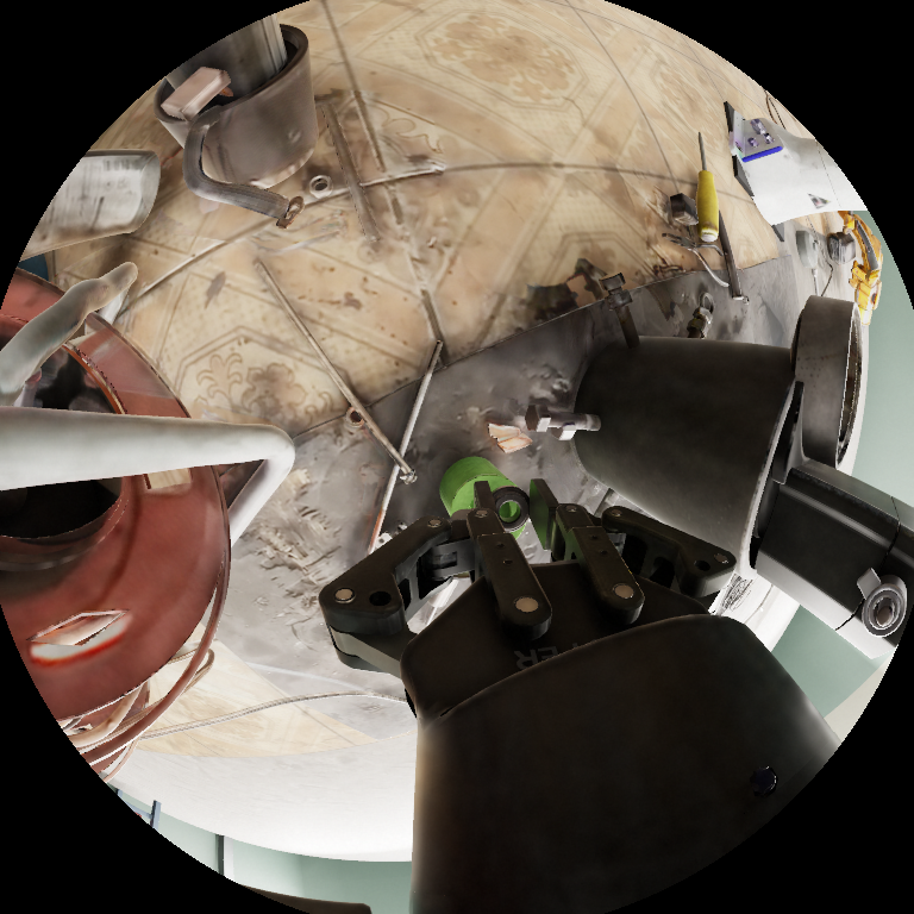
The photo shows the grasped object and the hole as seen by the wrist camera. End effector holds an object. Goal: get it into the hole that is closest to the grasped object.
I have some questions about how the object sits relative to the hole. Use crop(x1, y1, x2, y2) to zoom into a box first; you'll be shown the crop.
crop(440, 440, 560, 560)
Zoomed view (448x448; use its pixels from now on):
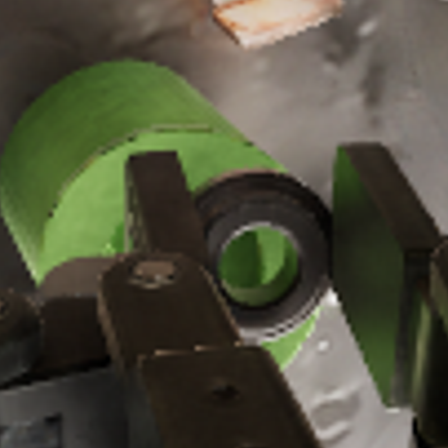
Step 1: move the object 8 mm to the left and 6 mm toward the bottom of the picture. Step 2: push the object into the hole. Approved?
No. Tilt the object's tail end 2.6 deg to the left and 3.8 deg toward the top of the picture, pivoting on its leading end. Then make that move, and guide it straight in.
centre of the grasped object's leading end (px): (247, 250)
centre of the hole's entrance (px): (183, 273)
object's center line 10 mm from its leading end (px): (259, 266)
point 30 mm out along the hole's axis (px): (199, 313)
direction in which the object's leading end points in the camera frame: [-0.02, -0.07, 1.00]
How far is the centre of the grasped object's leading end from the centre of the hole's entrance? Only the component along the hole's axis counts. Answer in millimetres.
Can't tell exactly when looking along the axis: about 2 to 23 mm. A look from the side would help.
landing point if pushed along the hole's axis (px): (236, 237)
